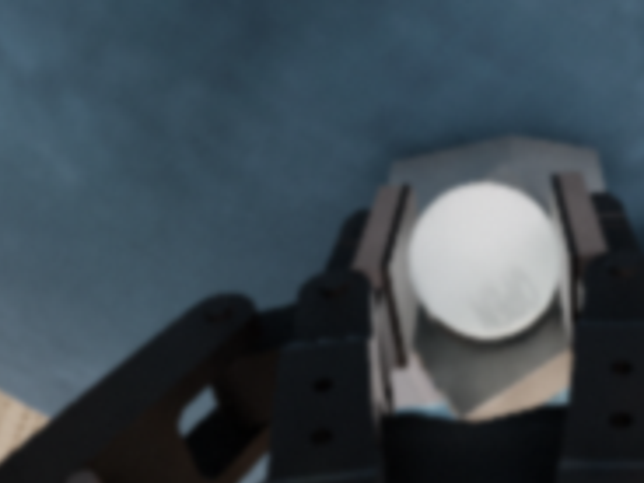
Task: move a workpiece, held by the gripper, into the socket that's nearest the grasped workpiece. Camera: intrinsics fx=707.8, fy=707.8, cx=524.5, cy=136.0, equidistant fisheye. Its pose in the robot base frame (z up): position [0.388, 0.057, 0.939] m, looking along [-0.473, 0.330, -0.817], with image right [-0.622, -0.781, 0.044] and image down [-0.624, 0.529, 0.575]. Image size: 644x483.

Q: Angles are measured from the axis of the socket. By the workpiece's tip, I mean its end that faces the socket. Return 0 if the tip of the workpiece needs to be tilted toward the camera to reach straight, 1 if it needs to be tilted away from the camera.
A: 0
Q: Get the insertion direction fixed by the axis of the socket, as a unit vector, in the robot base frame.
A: [-0.83, 0.52, -0.22]
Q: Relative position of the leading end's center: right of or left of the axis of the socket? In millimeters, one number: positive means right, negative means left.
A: 0
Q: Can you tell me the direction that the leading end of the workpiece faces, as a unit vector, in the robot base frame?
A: [-0.66, 0.47, -0.59]
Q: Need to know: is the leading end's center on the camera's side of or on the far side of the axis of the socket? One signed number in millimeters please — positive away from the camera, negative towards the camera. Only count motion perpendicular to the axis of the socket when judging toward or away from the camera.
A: 0
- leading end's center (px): [488, 268]
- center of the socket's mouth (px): [492, 286]
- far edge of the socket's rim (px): [476, 231]
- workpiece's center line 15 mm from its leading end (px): [483, 257]
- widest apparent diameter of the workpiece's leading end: 140 px
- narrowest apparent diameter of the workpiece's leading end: 137 px
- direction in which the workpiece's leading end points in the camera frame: [0.01, 0.32, 0.95]
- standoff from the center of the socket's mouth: 7 mm
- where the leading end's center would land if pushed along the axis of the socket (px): [492, 285]
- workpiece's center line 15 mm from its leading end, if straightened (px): [477, 229]
